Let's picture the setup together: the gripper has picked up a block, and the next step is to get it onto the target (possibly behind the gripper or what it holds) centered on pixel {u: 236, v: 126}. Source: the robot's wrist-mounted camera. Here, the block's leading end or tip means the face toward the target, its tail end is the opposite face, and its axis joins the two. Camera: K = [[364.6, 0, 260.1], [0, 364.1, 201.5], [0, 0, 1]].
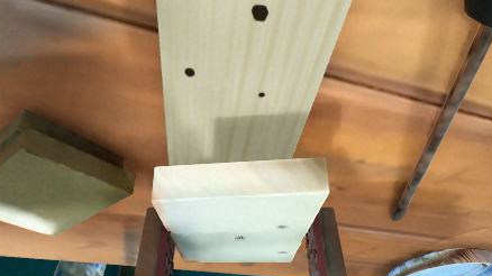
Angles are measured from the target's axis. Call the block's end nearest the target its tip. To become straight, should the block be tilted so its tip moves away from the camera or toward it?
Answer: It should be tilted so its tip moves away from the camera.
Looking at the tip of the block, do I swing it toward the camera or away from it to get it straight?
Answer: Away
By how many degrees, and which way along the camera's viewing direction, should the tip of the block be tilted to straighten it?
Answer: 8° away from the camera
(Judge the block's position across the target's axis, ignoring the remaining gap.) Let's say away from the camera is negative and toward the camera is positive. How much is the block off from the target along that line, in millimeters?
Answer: -3.2 mm
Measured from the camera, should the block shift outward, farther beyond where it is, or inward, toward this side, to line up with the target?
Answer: Inward
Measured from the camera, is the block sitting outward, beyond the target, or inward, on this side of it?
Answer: Outward
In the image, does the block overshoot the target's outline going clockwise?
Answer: No.
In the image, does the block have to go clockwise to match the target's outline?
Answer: Yes.
